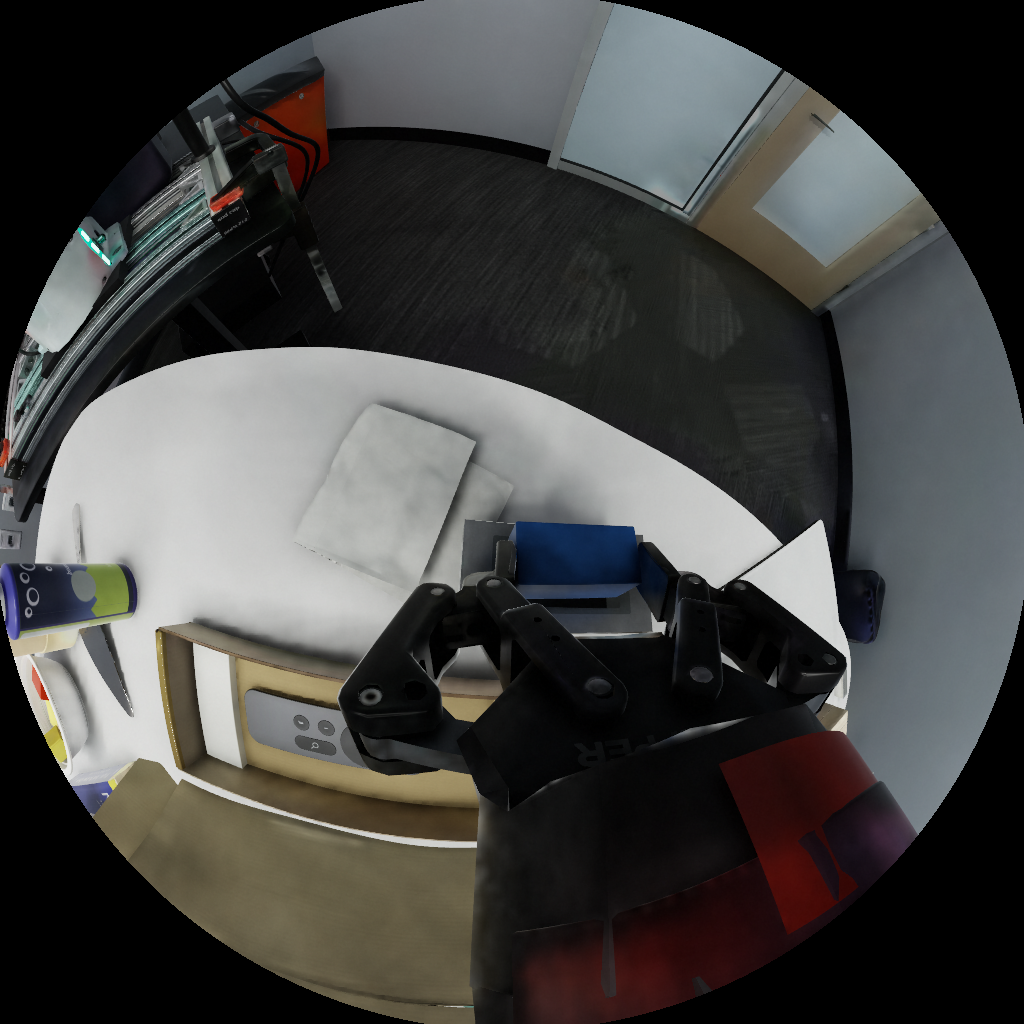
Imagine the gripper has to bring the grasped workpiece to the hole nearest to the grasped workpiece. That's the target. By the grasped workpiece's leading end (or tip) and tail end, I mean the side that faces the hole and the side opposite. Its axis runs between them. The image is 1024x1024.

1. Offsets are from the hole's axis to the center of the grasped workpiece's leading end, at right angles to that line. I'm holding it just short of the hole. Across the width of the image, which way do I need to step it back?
To the right.
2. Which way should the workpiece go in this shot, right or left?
It should go right.
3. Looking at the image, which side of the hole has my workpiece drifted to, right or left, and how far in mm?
Left, 1.7 mm
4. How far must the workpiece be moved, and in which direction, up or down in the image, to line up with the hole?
1.6 mm down
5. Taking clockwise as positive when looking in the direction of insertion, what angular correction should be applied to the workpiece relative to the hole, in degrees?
3°
